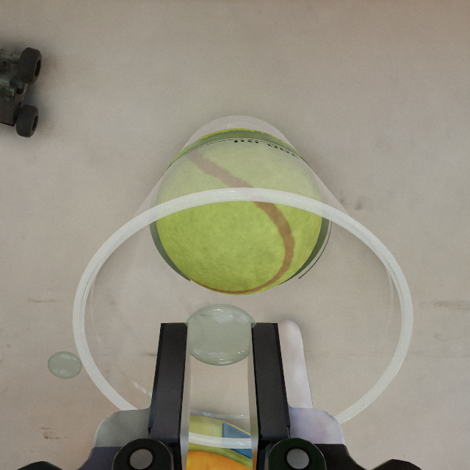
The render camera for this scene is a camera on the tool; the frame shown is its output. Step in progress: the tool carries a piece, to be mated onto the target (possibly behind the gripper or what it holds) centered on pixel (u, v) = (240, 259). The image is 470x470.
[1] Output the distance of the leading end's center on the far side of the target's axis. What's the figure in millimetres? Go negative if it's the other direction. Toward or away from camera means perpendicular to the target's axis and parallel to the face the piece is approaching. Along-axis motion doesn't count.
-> -5
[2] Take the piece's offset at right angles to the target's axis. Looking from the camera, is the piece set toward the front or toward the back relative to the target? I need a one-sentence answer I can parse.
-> It is set toward the front.
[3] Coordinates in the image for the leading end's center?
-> (220, 327)
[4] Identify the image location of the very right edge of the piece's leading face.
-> (256, 326)
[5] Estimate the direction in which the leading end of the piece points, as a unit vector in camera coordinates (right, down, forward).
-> [-0.02, -0.56, 0.83]
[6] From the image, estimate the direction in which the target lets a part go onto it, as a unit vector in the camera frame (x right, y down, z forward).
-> [-0.01, -0.54, 0.84]
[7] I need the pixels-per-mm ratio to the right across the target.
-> 2.9
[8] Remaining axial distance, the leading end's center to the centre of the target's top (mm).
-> 40 mm
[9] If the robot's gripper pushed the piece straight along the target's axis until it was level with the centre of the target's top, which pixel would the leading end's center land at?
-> (221, 246)
